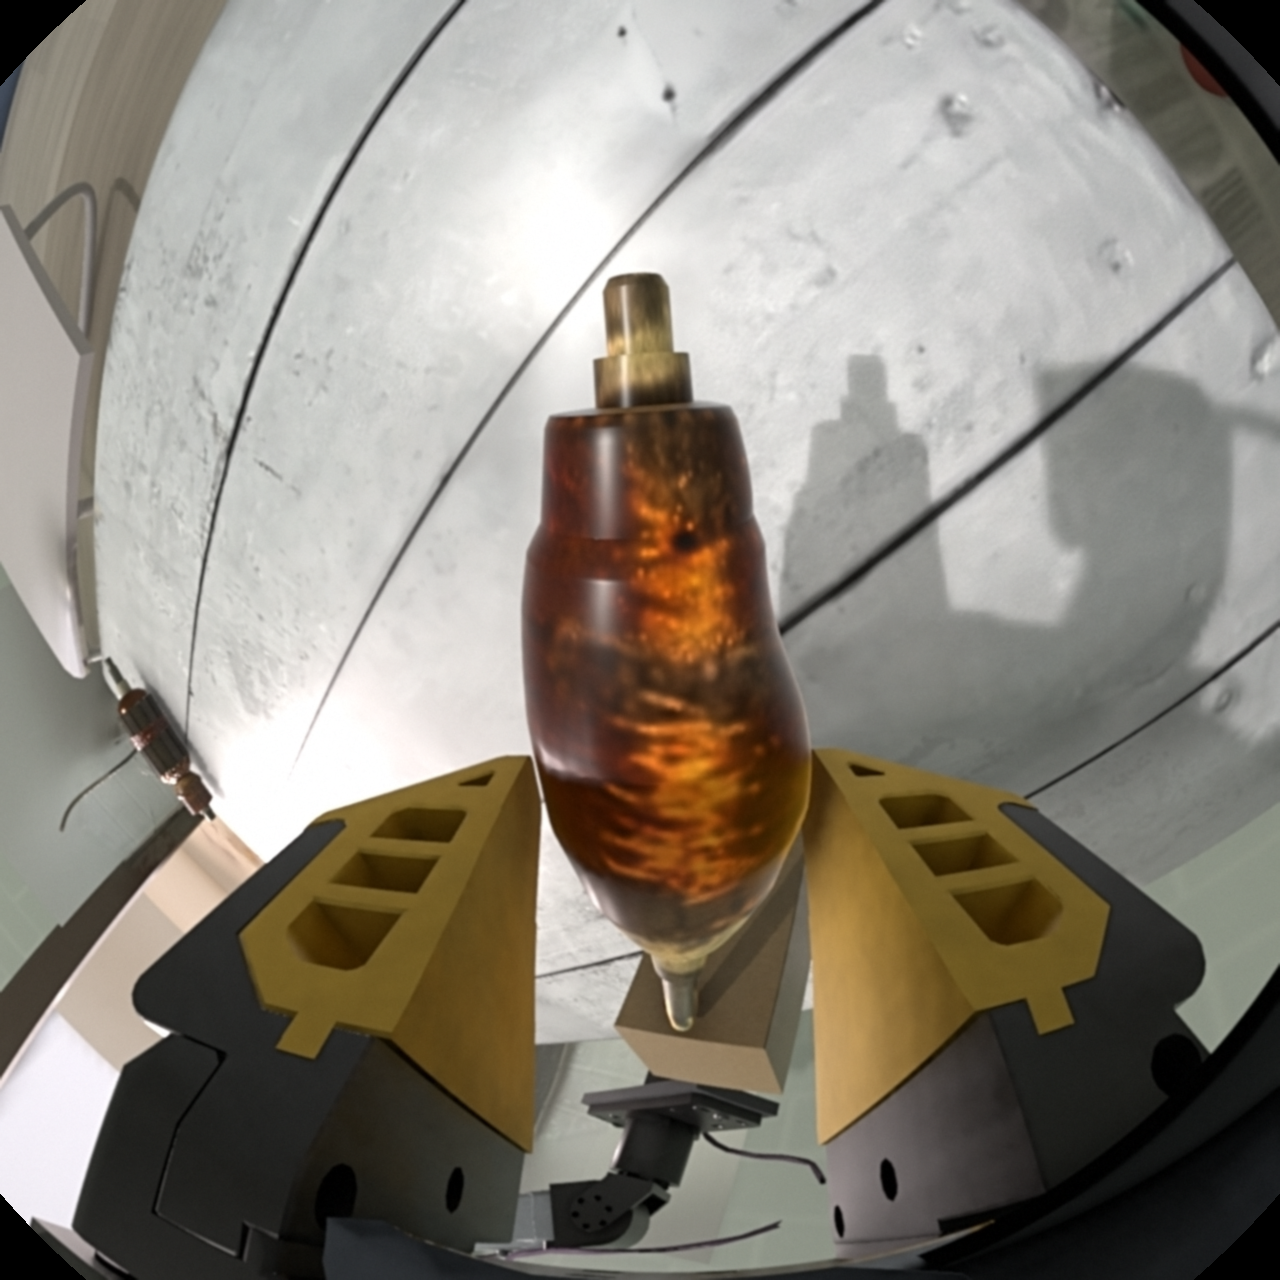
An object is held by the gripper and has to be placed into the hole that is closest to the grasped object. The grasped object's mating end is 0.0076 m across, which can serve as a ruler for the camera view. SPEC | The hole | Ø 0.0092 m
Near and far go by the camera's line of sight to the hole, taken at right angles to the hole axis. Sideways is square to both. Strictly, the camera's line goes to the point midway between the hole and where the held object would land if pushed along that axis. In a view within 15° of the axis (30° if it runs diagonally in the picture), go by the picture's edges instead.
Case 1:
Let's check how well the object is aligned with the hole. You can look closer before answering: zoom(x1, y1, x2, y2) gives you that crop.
zoom(620, 950, 770, 1100)
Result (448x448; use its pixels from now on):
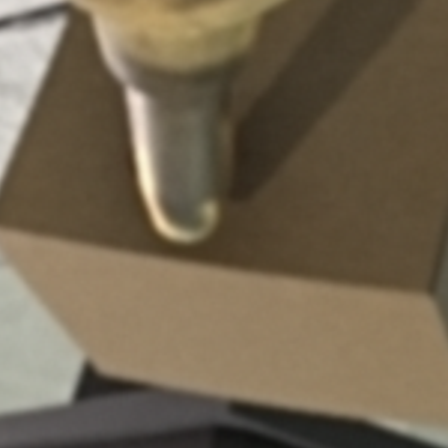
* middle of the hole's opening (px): [181, 152]
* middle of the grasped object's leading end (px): [188, 216]
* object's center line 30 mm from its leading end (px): [174, 34]
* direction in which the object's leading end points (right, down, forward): [0.09, 0.90, 0.43]
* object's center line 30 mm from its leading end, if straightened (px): [87, 45]
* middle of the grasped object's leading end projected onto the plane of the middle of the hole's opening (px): [192, 222]
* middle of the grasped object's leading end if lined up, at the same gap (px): [177, 146]
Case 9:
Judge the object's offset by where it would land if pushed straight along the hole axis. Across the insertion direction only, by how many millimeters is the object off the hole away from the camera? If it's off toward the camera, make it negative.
-7.0 mm
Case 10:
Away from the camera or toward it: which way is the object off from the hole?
toward
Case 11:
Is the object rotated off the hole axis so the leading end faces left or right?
left
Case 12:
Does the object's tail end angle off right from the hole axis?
yes
